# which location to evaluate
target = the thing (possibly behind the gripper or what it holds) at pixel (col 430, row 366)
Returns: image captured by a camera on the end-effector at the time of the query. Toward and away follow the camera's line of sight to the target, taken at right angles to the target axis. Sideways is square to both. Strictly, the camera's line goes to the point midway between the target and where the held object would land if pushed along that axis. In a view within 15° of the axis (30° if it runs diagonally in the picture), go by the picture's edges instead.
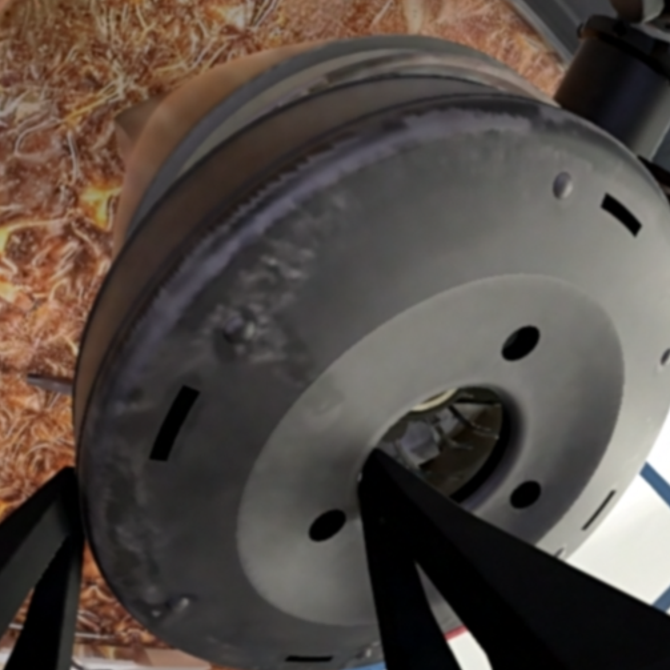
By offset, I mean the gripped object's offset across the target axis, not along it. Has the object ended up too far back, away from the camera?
Yes
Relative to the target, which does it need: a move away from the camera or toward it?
toward
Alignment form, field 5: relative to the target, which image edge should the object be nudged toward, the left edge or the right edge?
Right edge
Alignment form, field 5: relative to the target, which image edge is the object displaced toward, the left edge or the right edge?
Left edge
